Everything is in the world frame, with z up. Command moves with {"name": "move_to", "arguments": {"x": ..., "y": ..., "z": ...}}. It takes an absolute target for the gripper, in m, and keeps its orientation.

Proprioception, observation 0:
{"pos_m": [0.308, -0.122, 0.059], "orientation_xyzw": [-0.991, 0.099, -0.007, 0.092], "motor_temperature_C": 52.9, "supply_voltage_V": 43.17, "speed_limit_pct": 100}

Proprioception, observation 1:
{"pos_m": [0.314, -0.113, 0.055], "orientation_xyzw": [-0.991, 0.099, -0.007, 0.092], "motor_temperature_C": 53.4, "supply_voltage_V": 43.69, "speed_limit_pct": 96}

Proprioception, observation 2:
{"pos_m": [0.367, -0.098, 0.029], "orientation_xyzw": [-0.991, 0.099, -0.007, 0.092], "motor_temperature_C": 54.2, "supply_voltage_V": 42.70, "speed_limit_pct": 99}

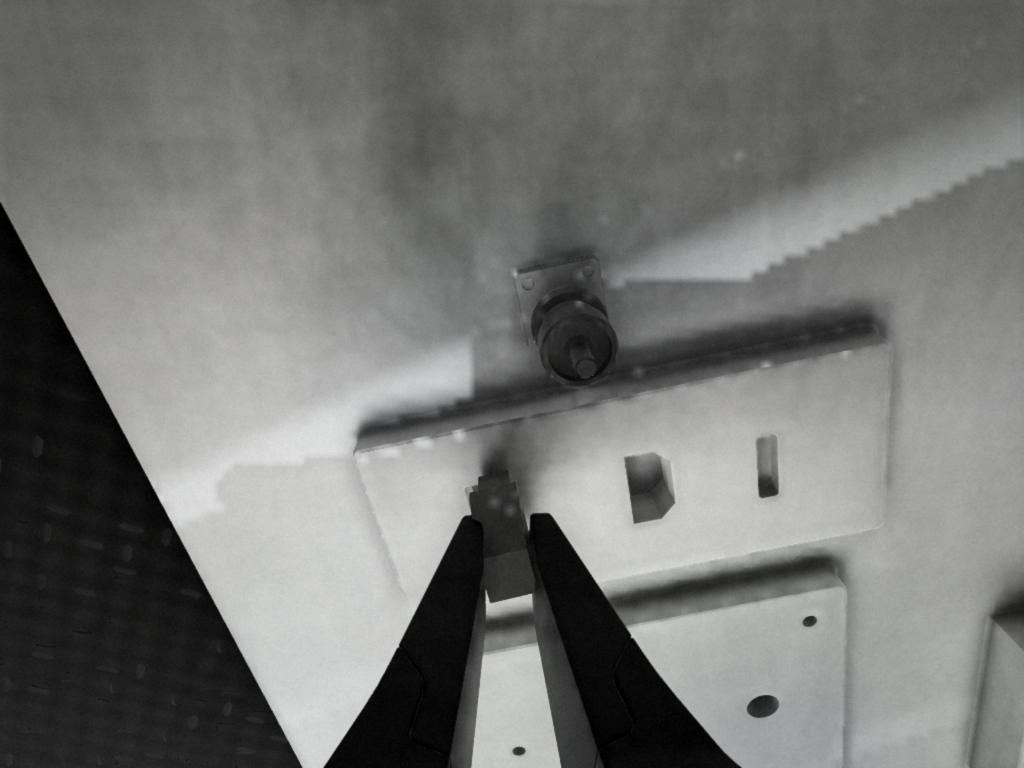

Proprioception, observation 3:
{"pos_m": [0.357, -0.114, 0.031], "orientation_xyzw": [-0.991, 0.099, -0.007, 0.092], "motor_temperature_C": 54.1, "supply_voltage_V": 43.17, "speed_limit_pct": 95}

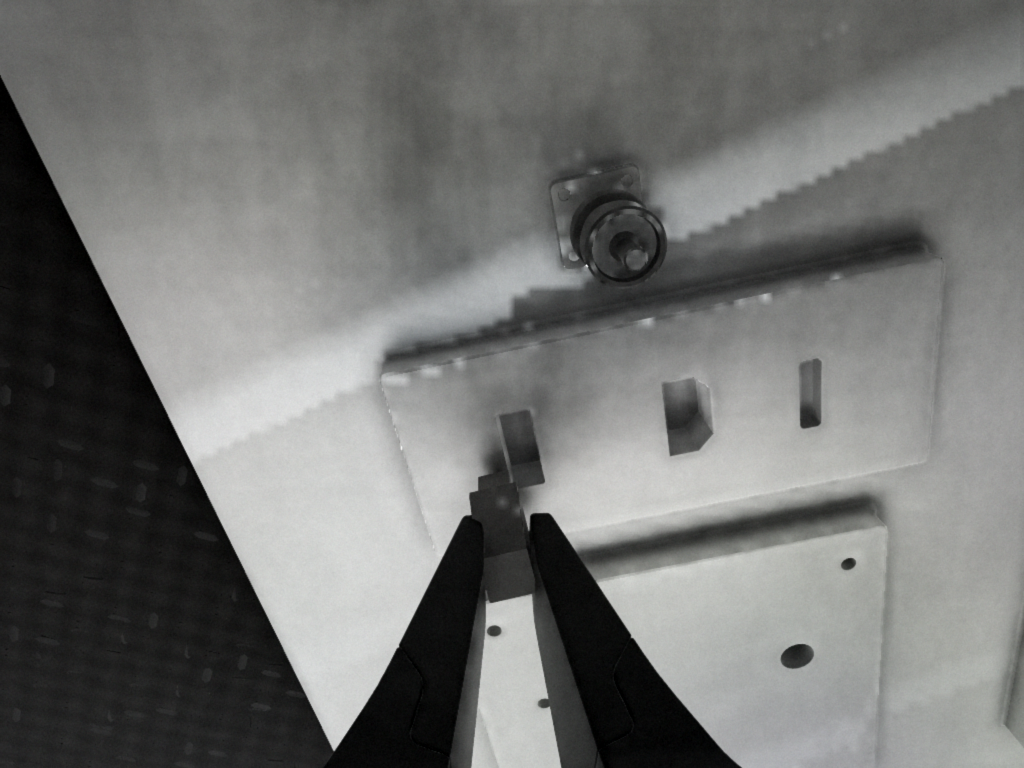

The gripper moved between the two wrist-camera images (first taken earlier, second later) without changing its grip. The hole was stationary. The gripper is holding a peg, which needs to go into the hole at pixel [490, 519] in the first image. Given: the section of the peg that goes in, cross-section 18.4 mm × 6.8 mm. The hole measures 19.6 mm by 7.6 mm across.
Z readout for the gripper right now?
0.031
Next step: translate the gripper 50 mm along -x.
{"name": "move_to", "arguments": {"x": 0.307, "y": -0.114, "z": 0.031}}
